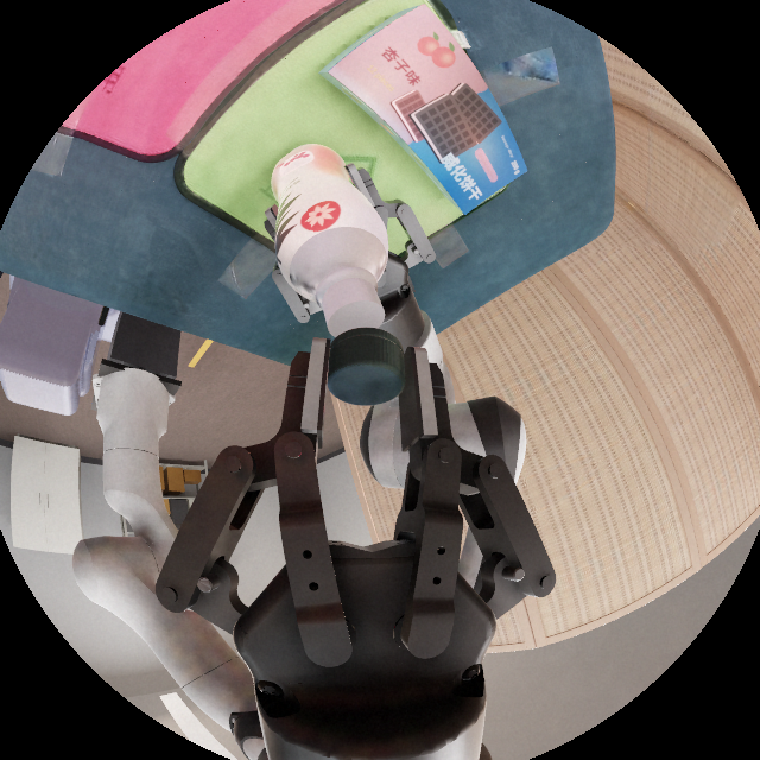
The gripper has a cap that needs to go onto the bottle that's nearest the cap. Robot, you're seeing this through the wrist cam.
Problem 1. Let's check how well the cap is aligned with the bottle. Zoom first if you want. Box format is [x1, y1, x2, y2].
[280, 250, 440, 410]
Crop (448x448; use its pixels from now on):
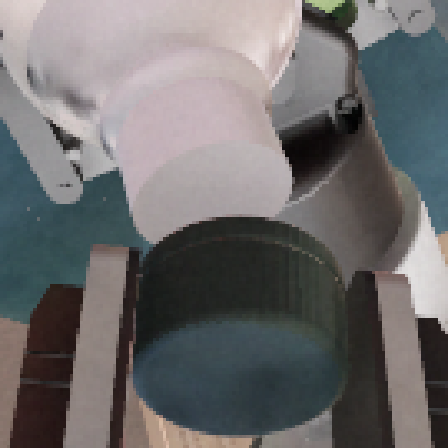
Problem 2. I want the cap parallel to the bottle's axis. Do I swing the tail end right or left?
Right
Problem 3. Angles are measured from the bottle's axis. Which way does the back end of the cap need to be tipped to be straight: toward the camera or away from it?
The back end needs to be tipped away from the camera.
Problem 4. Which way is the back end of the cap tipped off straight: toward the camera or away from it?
The back end is tipped toward the camera.
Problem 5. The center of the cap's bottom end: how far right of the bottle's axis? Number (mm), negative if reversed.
-0.5
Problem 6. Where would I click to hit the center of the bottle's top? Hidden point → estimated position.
(213, 200)
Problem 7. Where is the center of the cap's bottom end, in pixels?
(239, 288)
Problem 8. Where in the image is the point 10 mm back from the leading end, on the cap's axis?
(240, 342)
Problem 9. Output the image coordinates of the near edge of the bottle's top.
(197, 148)
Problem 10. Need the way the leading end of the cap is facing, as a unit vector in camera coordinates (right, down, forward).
[-0.04, -0.82, 0.57]
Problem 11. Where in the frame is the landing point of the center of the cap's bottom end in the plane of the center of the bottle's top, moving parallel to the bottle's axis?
(211, 202)
